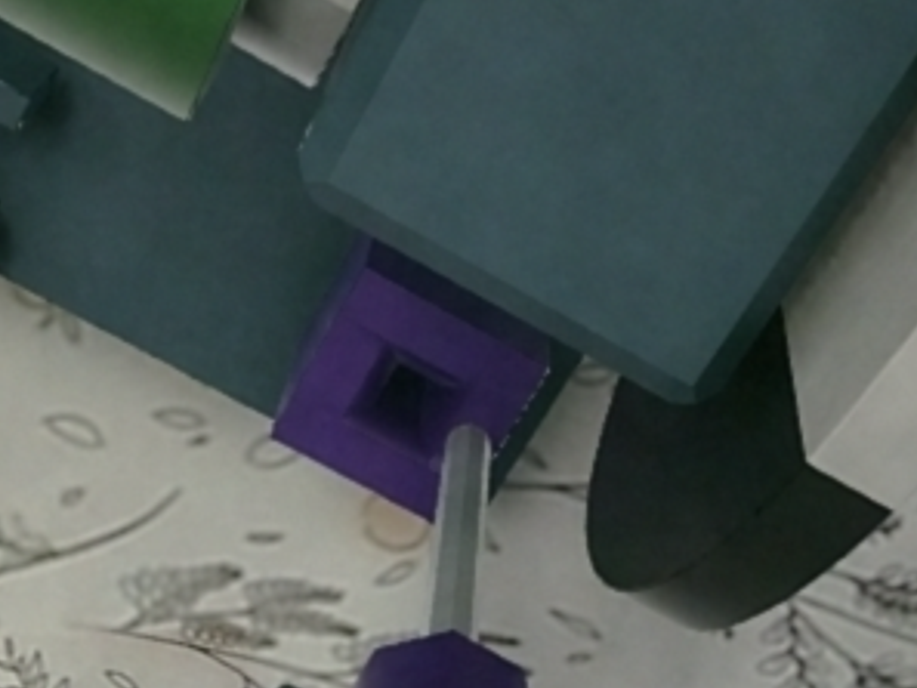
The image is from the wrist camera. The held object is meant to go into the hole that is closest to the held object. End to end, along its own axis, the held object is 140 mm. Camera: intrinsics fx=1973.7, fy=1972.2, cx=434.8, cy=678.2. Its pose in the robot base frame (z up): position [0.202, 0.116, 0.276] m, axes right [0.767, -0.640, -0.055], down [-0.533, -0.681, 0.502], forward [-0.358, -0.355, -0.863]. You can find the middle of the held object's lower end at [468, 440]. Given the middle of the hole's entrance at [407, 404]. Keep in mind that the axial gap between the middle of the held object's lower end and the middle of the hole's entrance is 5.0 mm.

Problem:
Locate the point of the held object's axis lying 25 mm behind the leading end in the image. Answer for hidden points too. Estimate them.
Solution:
[462, 502]
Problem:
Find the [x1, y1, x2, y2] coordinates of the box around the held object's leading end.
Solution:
[449, 421, 488, 459]
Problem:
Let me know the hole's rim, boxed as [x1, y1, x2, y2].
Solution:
[346, 345, 468, 460]
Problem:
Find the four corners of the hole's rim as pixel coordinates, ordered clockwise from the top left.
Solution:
[389, 345], [468, 389], [424, 460], [346, 419]
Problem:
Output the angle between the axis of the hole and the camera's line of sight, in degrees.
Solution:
23
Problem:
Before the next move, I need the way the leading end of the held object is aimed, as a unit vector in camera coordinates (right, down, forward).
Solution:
[0.04, -0.39, 0.92]
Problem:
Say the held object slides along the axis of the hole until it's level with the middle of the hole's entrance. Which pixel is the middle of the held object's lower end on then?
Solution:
[470, 424]
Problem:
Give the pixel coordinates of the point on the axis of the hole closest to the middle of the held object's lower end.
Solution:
[404, 419]
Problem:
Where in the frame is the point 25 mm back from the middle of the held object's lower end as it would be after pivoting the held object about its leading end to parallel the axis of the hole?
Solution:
[459, 528]
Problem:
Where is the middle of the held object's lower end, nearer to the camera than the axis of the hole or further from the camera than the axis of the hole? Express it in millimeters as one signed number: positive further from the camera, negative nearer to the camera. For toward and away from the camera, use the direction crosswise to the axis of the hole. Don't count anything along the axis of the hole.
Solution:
+1.5
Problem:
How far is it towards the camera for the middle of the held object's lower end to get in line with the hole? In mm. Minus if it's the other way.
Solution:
+1.5
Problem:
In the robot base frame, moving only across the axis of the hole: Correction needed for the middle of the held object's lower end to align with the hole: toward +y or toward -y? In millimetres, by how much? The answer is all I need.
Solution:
7.0 mm +y
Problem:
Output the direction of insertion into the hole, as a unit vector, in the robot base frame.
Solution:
[0.00, 0.00, -1.00]
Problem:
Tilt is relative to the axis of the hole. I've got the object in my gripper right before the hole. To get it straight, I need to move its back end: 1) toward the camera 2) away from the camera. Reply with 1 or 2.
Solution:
2
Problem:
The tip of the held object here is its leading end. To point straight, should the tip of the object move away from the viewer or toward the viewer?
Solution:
toward
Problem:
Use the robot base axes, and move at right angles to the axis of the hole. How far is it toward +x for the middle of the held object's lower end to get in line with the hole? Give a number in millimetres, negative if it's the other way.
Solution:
-4.4
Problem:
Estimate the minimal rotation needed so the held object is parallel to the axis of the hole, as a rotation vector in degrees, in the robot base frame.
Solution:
[5, -5, 0]
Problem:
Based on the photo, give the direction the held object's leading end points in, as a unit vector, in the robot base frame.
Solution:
[-0.09, -0.09, -0.99]
